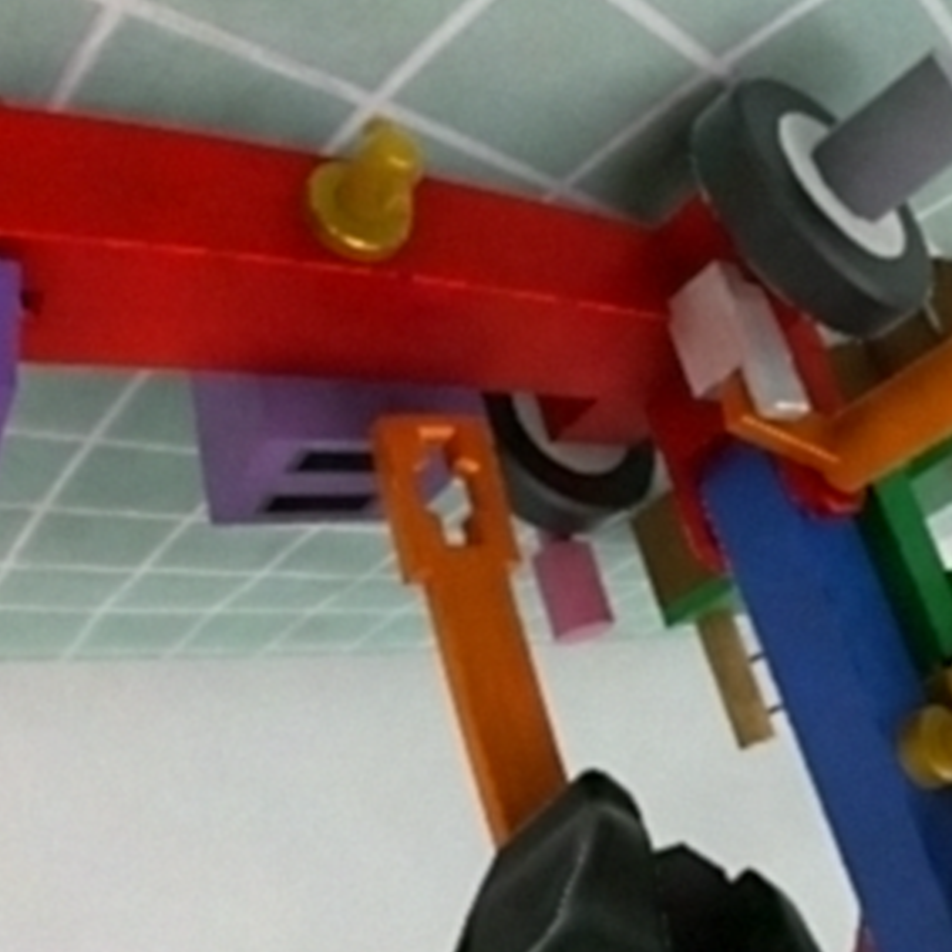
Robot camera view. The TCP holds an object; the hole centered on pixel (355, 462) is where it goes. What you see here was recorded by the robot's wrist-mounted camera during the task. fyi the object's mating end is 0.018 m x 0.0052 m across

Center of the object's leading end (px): (427, 423)
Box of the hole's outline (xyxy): [292, 450, 416, 472]
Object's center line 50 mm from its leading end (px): (510, 741)
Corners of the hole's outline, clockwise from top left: (308, 450), (416, 452), (397, 472), (292, 472)
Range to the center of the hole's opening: 16.3 cm
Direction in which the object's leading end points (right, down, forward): [-0.31, -0.90, 0.31]
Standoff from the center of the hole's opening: 2.9 mm
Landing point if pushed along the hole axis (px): (423, 407)
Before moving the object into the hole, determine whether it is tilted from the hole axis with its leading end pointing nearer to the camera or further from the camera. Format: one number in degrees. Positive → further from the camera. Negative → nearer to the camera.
1
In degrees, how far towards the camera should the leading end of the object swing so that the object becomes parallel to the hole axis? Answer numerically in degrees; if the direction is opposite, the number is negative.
1
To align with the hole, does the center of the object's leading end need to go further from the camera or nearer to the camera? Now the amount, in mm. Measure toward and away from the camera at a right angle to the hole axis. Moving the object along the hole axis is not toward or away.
Further, 13.5 mm
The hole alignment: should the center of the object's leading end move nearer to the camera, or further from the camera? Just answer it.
Further
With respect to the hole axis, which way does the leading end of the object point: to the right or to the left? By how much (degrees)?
Right, 1°
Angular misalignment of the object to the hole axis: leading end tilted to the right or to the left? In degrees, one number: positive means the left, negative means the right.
-1
